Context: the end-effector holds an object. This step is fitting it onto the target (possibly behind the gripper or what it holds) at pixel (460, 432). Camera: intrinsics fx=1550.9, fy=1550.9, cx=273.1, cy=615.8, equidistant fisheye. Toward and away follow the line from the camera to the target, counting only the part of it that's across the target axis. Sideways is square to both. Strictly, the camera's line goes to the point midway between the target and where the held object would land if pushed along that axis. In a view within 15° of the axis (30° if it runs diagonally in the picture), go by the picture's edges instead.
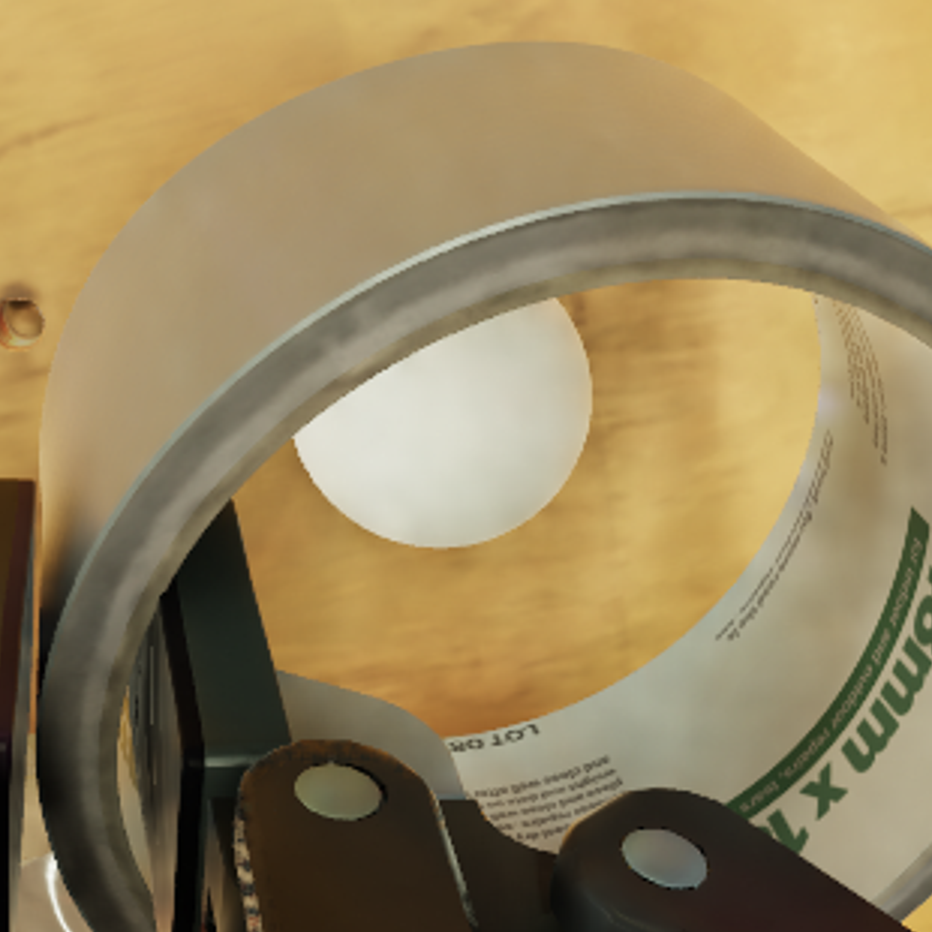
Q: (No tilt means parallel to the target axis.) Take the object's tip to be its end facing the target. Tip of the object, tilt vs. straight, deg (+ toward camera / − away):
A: 14.6°

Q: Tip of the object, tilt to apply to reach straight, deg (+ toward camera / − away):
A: -14.6°

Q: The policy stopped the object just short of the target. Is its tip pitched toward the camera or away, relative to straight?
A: Its tip is pitched toward the camera.

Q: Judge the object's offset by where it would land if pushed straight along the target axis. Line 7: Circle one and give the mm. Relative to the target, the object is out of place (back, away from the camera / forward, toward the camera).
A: Forward, toward the camera, 2.8 mm

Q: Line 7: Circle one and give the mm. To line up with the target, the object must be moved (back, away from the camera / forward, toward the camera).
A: Back, away from the camera, 2.8 mm

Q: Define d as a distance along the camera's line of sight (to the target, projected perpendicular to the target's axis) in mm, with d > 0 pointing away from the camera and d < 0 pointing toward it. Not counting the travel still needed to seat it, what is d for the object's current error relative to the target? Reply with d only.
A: -2.8
